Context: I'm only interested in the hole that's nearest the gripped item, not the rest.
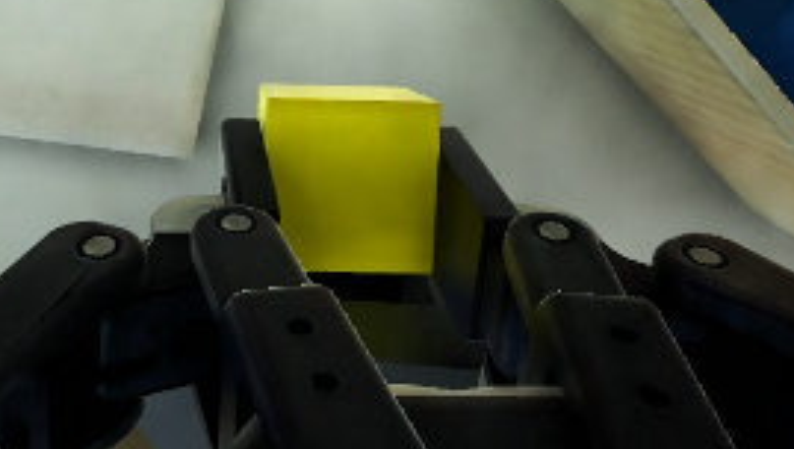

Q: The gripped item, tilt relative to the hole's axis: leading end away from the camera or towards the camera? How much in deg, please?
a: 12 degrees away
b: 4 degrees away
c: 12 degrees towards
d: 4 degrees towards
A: c

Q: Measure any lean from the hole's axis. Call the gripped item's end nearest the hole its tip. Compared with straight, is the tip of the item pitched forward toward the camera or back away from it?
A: The tip is pitched forward toward the camera.

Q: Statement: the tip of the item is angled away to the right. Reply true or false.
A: true

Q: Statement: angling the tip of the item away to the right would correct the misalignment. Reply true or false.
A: false

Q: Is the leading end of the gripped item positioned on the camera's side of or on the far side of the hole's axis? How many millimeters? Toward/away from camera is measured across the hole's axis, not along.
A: Camera's side, 10.7 mm

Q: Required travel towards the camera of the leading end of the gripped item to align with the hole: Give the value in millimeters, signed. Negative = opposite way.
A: -10.7

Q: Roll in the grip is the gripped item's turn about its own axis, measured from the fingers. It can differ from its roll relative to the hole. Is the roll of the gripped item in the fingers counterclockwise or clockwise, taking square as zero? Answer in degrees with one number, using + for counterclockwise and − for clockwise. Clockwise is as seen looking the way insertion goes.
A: -4

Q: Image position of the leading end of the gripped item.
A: (336, 250)

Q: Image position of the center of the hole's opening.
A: (337, 257)

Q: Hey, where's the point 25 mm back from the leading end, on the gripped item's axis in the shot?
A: (342, 115)

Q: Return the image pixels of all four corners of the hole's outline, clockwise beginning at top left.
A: (253, 215), (409, 226), (437, 307), (252, 294)

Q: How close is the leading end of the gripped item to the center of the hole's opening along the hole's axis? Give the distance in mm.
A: 6.7 mm

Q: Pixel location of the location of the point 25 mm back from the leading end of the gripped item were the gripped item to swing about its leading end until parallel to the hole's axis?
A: (348, 122)

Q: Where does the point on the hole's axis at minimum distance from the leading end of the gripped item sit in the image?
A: (340, 226)

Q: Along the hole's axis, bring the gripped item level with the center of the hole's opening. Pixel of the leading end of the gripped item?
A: (333, 282)
